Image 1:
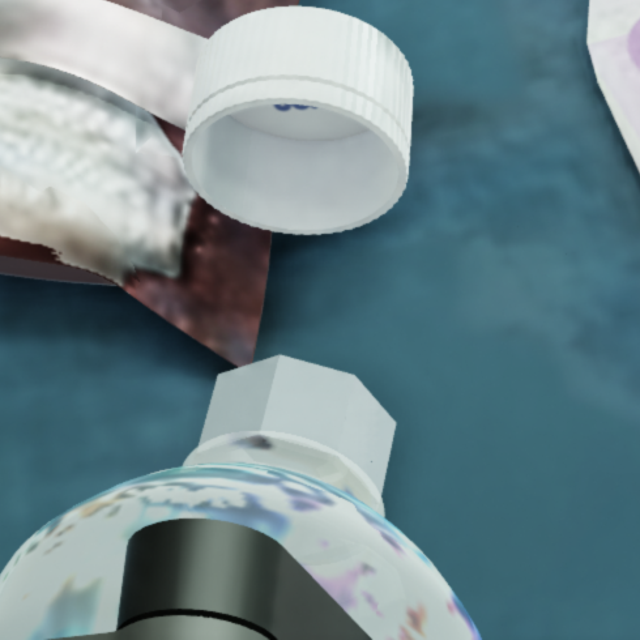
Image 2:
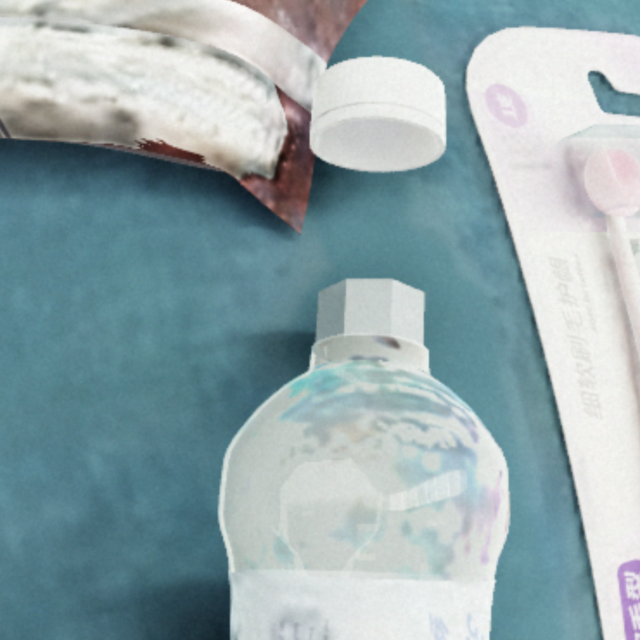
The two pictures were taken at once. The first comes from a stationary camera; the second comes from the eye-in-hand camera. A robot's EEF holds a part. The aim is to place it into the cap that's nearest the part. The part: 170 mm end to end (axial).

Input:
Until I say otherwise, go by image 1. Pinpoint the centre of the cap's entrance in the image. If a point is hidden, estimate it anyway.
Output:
(294, 168)
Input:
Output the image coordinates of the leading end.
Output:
(300, 421)
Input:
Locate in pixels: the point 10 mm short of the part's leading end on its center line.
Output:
(285, 482)
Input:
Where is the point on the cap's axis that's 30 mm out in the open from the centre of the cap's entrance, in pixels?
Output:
(273, 356)
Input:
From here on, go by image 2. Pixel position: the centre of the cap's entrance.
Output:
(377, 146)
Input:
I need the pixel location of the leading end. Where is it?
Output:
(372, 299)
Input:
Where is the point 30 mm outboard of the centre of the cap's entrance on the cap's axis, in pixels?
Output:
(373, 267)
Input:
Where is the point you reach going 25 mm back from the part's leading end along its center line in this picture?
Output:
(368, 404)
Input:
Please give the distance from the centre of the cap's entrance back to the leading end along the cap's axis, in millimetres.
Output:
36 mm
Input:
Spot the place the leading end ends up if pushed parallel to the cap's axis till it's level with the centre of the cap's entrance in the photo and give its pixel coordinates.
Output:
(377, 159)
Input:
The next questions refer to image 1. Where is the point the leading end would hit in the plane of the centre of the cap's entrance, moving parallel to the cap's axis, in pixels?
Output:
(322, 197)
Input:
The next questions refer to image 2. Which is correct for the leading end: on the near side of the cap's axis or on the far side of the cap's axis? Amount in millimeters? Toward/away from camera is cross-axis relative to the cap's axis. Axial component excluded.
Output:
Far side, 7 mm
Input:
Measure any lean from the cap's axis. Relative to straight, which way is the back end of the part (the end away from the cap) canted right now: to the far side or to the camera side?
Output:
Camera side
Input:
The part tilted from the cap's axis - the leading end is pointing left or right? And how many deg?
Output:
0°
